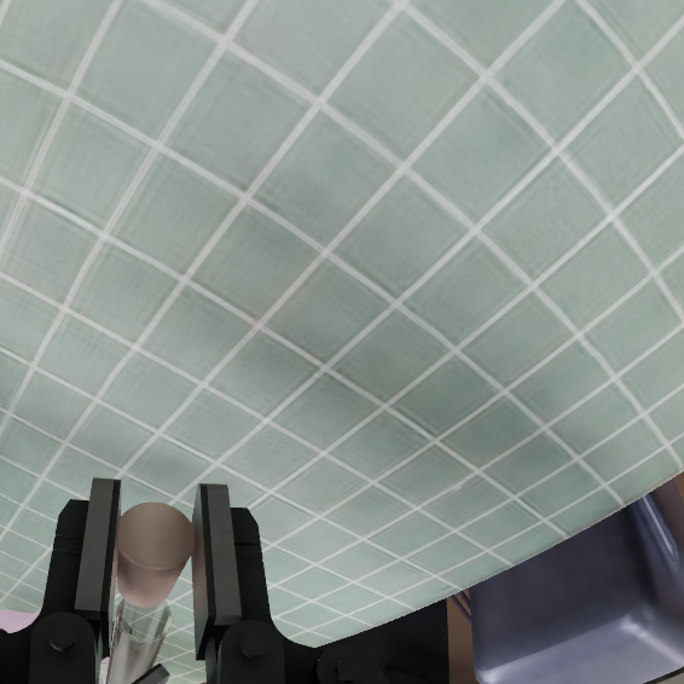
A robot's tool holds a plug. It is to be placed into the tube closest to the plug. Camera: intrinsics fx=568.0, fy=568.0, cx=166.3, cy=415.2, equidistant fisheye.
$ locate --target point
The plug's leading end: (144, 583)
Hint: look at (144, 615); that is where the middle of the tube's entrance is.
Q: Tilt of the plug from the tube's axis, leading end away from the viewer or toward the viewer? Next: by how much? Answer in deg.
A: toward, 2 degrees

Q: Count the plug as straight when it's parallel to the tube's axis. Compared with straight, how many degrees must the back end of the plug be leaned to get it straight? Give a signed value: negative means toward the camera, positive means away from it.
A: -2°

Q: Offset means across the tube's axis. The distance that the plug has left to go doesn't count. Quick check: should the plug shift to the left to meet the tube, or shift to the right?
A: It should shift to the right.

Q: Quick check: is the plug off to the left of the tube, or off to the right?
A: It's off to the left.

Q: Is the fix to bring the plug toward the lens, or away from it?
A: Away from the lens, 4.5 mm.

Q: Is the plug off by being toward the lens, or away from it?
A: Toward the lens, 4.5 mm.

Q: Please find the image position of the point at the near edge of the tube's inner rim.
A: (138, 637)

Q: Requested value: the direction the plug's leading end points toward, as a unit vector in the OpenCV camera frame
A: [-0.14, 0.68, 0.72]

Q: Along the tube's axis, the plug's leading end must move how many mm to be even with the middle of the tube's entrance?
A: 35.8 mm

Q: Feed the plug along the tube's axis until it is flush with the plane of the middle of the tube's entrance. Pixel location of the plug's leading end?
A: (133, 625)

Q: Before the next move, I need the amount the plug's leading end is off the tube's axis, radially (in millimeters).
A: 5.1 mm
